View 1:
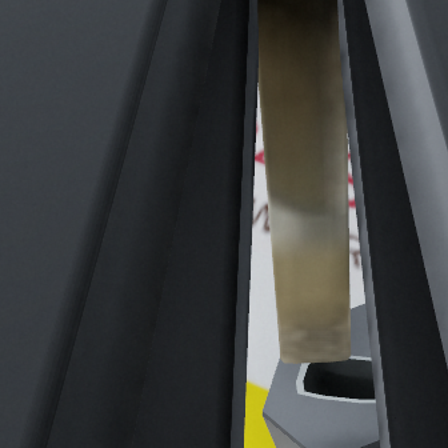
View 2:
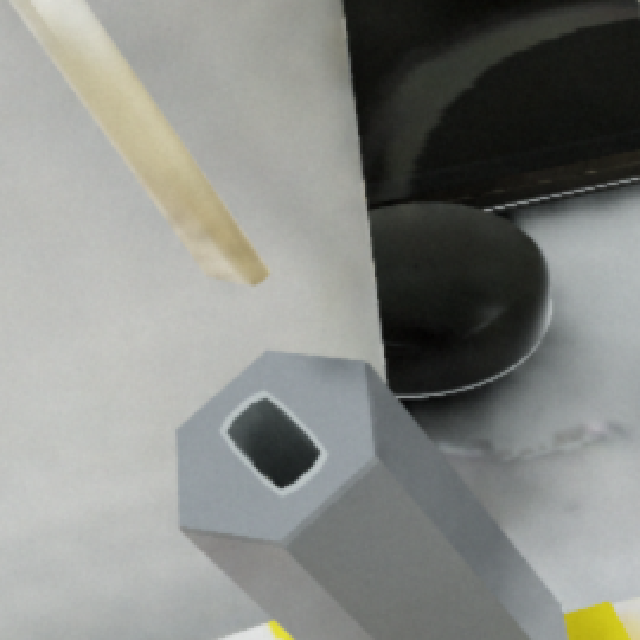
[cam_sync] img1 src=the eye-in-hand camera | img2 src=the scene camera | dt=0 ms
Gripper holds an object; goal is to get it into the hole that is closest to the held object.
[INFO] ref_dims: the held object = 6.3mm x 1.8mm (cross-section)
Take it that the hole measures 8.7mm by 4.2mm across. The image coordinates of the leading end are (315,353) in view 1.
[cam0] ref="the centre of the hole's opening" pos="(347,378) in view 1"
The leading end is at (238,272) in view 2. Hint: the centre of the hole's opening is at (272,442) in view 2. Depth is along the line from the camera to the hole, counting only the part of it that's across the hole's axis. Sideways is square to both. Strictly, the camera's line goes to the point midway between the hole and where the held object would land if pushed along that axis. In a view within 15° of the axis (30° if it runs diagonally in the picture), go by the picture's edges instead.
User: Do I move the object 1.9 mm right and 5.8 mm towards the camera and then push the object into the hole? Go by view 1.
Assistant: Not yet. That move goes the wrong way. Tilt the object's back end 9° left and 12° away from the camera, pivoting on its leading end. Turn it 17° clockwise, as seen from its back end. Move the object 1.9 mm right and 5.8 mm away from the camera. Then guide it straight in.
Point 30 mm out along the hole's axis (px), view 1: (270,169)
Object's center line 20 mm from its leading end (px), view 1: (309,231)
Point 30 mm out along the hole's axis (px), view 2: (34,180)
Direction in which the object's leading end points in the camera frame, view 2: [0.37, 0.71, 0.60]
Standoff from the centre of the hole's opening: 12.7 mm
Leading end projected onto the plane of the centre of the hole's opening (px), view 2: (323,375)
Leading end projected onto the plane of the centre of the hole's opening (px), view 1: (347,435)
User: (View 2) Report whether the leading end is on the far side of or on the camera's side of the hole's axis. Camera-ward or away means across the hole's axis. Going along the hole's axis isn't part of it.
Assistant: Far side
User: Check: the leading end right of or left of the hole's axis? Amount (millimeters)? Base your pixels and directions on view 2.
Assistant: 5.8 mm right
